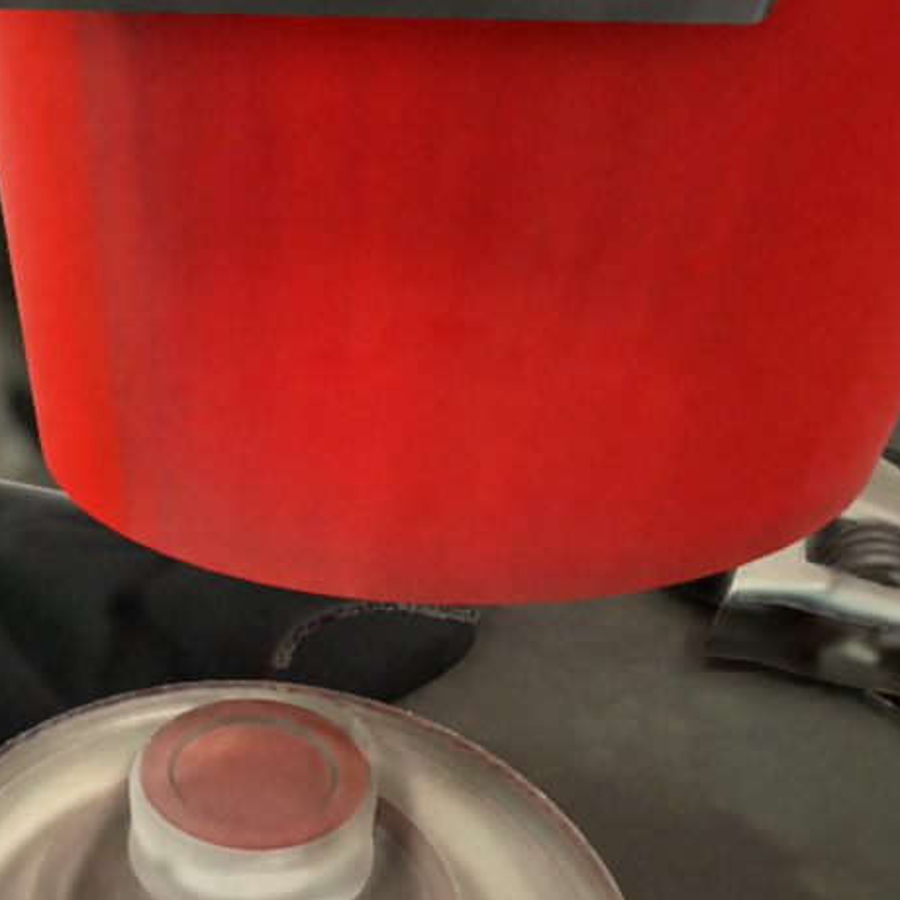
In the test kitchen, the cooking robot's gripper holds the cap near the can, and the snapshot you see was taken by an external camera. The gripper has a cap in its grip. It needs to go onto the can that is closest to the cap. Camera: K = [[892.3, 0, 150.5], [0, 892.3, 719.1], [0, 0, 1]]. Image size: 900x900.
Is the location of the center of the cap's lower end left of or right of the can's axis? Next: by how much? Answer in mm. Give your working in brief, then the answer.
Bottom at [418, 391], can at [251, 766]
Gap along the axis ≈ 29.9 mm
Pushed straight on, it lands at [372, 708]
Its miss has a component of 115.4 px right
Scale that way ≈ 11.08 px/mm
Offset = 115.4 / 11.08 = 10.4 mm
Answer: Right, 10.4 mm
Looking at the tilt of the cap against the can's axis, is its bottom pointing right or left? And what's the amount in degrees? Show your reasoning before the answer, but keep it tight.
Bottom at [418, 391]
20 mm back along its center line: [456, 56]
If it were straight, that would be at [467, 54]
The difference has a component of 12.2 px left
At about 17.48 px/mm, that's 12.2 / 17.48 = 0.7 mm
Its rear end leans asin(0.7 / 20) = 2° that way, so its bottom points right
Answer: Right, 2°
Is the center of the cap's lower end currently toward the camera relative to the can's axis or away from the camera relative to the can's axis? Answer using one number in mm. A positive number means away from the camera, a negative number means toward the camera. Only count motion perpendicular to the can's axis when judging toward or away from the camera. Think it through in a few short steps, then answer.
Bottom at [418, 391], can at [251, 766]
Gap along the axis ≈ 29.9 mm
Pushed straight on, it lands at [372, 708]
Its miss has a component of 69.1 px away from the camera
Scale that way ≈ 6.95 px/mm
Offset = 69.1 / 6.95 = 9.9 mm
Answer: +9.9
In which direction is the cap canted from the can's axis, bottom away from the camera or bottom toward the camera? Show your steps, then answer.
If it were straight, the cap would be seen about 71° from end-on
It's seen about 69° from end-on
Its rear end leans 71 - 69 = 2° toward the camera, so its bottom points away from the camera
Answer: Away
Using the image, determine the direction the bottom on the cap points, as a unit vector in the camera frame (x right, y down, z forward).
[0.09, 0.75, 0.65]
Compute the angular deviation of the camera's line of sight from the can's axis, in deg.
48°
